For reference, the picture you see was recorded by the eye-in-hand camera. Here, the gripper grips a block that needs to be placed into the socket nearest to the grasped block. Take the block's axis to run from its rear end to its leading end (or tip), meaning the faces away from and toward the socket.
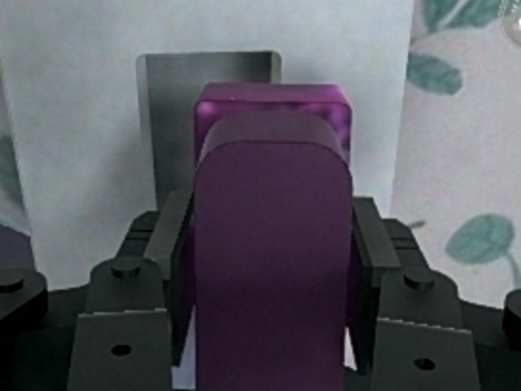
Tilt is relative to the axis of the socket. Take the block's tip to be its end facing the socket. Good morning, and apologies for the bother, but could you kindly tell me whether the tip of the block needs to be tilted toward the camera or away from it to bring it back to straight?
Toward
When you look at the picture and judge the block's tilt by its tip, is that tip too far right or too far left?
The tip is too far right.
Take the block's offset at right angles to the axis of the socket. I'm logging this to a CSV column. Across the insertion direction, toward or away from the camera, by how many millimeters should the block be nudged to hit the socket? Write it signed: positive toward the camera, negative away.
4.0
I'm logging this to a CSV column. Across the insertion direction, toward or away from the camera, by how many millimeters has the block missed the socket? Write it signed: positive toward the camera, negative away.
-4.0
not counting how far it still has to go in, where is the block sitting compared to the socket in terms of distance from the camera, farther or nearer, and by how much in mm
farther, 4.0 mm
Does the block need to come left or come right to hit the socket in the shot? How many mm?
Left, 13.5 mm
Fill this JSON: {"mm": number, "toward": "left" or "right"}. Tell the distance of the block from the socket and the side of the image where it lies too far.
{"mm": 13.5, "toward": "right"}
